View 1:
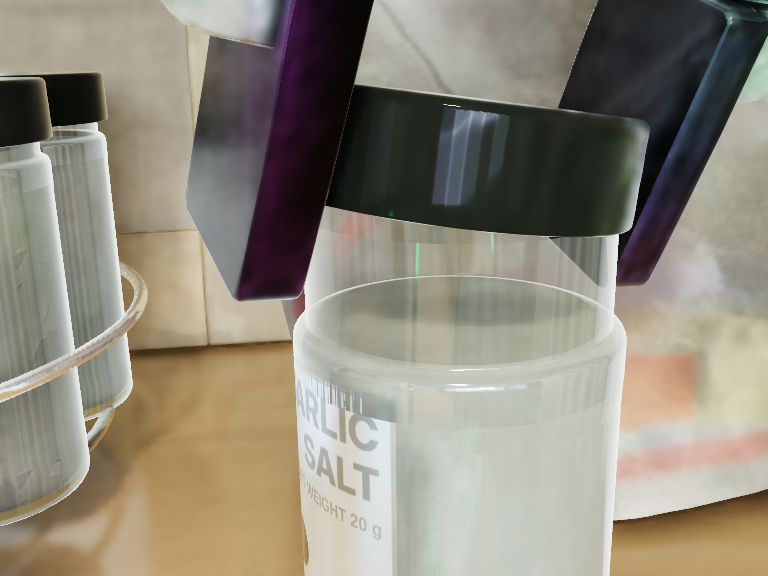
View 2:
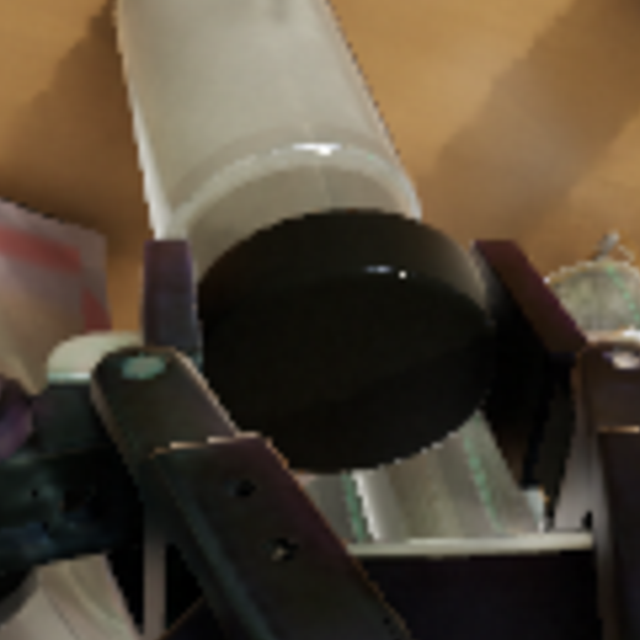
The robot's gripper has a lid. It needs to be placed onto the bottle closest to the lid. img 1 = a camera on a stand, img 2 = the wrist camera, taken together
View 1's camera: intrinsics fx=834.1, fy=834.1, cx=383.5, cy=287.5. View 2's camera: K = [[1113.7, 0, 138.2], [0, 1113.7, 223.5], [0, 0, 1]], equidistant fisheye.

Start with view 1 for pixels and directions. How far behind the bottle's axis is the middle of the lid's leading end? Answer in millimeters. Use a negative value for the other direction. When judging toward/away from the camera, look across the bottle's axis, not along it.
-2.6
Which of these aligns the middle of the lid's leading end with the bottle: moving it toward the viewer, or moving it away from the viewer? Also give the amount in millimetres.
2.6 mm away
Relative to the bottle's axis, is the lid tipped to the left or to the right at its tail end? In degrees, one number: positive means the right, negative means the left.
8
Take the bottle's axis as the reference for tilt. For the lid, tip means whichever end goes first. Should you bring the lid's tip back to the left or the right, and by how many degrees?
The right, 8°
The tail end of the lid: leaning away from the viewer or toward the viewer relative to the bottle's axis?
away
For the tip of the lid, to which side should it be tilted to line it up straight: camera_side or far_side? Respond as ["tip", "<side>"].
["tip", "far_side"]
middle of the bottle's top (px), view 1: (457, 313)
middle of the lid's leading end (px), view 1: (443, 198)
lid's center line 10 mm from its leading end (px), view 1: (454, 116)
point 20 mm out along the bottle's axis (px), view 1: (458, 160)
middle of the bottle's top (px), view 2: (294, 254)
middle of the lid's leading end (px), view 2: (336, 322)
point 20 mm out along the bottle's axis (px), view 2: (323, 350)
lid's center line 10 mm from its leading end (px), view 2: (343, 372)
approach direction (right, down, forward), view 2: [-0.11, -0.68, 0.72]
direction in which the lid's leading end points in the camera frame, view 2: [0.03, -0.67, 0.75]
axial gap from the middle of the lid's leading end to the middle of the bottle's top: 15.7 mm
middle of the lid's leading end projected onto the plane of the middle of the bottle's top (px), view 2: (313, 248)
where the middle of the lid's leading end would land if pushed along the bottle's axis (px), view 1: (442, 319)
